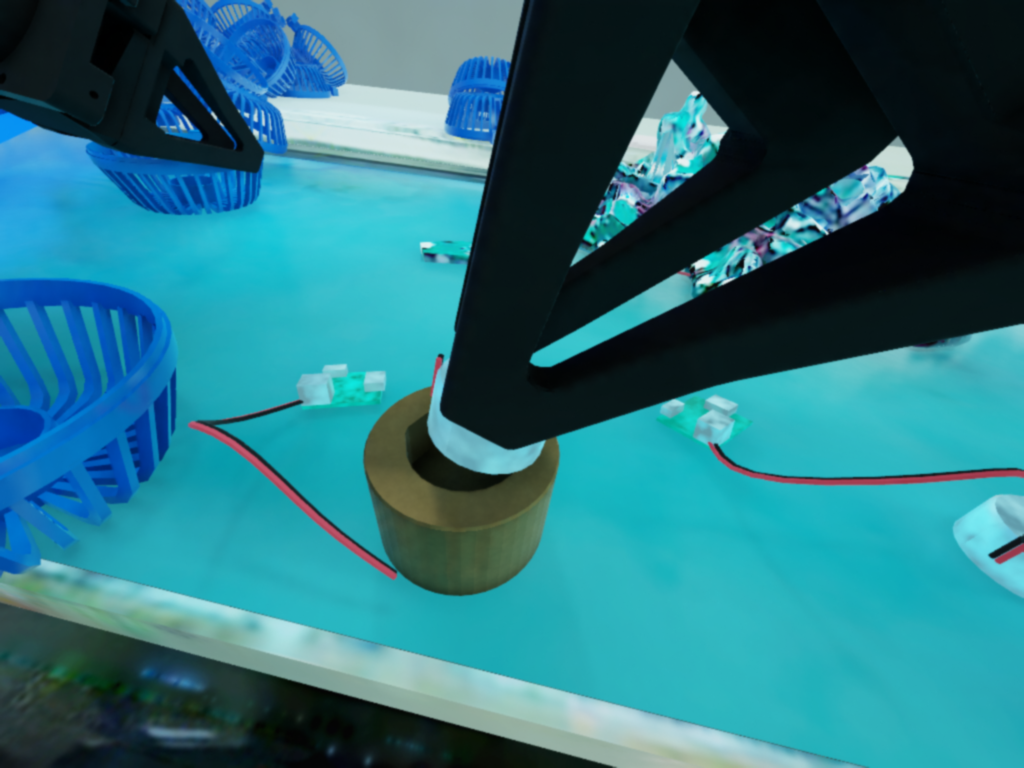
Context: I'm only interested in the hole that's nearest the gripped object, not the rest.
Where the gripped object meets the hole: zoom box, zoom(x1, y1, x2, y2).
zoom(350, 310, 600, 560)
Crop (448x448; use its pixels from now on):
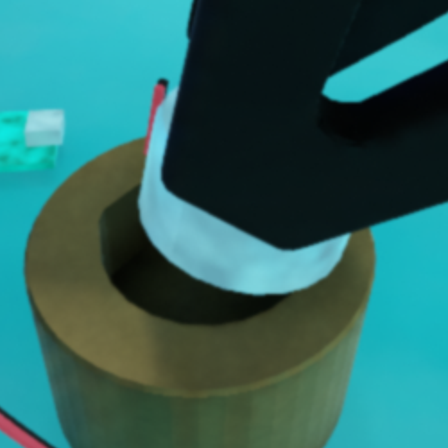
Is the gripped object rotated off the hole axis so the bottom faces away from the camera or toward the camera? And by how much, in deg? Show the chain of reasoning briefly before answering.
Bottom at (244, 213)
10 mm back along its center line: (265, 144)
If it were straight, that would be at (248, 147)
The difference has a component of 4.4 px away from the camera
At about 6.12 px/mm, that's 4.4 / 6.12 = 0.7 mm
Its top leans asin(0.7 / 10) = 4° that way, so its bottom points toward the camera
Final answer: 4° toward
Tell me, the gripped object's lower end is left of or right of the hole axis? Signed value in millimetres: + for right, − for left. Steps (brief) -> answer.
Bottom at (244, 213), hole at (205, 235)
Gap along the axis ≈ 3.4 mm
Pushed straight in, it lands at (243, 233)
Its miss has a component of 38.1 px right
Scale that way ≈ 8.57 px/mm
Offset = 38.1 / 8.57 = 4.4 mm
Final answer: 4.4
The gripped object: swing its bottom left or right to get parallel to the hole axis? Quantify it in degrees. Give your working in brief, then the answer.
Bottom at (244, 213)
10 mm back along its center line: (265, 144)
If it were straight, that would be at (248, 147)
The difference has a component of 17.4 px right
At about 9.42 px/mm, that's 17.4 / 9.42 = 1.8 mm
Its top leans asin(1.8 / 10) = 10° that way, so its bottom points left
Final answer: 10° right
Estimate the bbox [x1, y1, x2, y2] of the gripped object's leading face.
[138, 148, 344, 294]
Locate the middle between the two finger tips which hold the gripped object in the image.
(230, 131)
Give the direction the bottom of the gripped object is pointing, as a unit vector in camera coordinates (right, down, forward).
[-0.26, 0.80, 0.55]
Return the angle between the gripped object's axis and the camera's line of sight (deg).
50
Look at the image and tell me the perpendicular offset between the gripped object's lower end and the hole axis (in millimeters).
4.5
